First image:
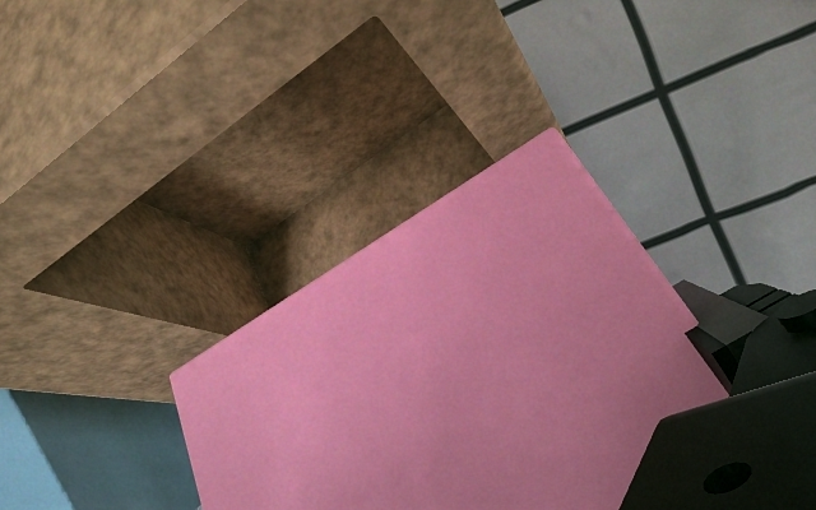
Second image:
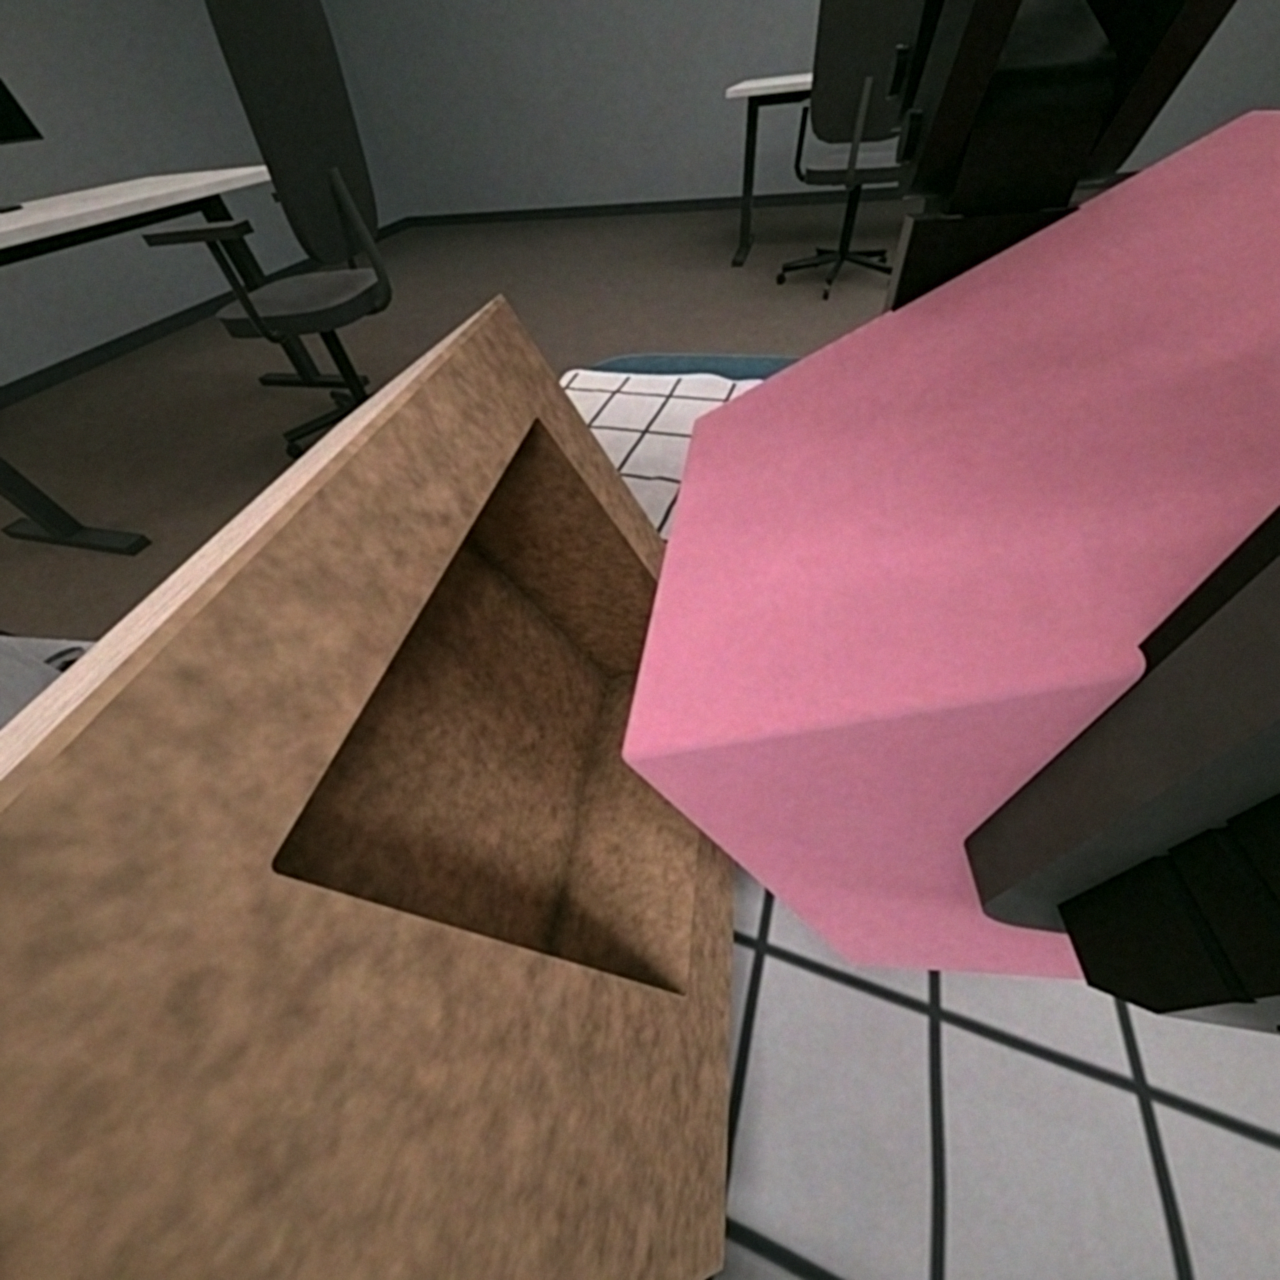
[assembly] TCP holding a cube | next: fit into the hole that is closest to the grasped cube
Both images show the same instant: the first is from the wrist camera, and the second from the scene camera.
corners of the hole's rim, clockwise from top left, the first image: [20, 288], [375, 13], [521, 194], [282, 348]
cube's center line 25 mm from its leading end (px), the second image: [928, 642]
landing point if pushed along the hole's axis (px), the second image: [660, 698]

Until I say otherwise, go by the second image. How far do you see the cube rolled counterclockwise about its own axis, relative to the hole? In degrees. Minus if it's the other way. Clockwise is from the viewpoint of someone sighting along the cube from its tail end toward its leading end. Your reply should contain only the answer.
-3.6
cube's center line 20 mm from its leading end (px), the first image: [477, 407]
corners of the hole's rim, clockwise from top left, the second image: [537, 415], [712, 658], [686, 997], [265, 870]
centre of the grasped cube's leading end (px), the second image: [767, 679]

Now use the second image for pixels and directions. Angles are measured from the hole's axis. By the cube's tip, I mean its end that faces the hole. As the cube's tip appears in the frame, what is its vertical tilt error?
Tip tilted down

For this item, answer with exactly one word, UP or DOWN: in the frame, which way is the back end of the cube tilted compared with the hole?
UP
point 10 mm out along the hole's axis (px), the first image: [332, 275]
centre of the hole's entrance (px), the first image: [314, 233]
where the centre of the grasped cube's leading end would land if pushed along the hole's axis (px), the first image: [389, 227]
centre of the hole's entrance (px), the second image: [611, 705]

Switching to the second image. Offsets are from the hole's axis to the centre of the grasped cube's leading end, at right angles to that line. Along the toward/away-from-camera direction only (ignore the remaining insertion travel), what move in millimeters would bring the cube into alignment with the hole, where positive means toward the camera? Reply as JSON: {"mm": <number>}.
{"mm": 17.2}

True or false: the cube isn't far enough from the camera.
False
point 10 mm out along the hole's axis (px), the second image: [664, 696]

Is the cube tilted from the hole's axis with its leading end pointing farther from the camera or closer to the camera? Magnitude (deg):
1.1° farther
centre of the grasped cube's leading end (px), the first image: [431, 315]
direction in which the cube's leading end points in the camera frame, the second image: [-0.83, 0.26, 0.49]
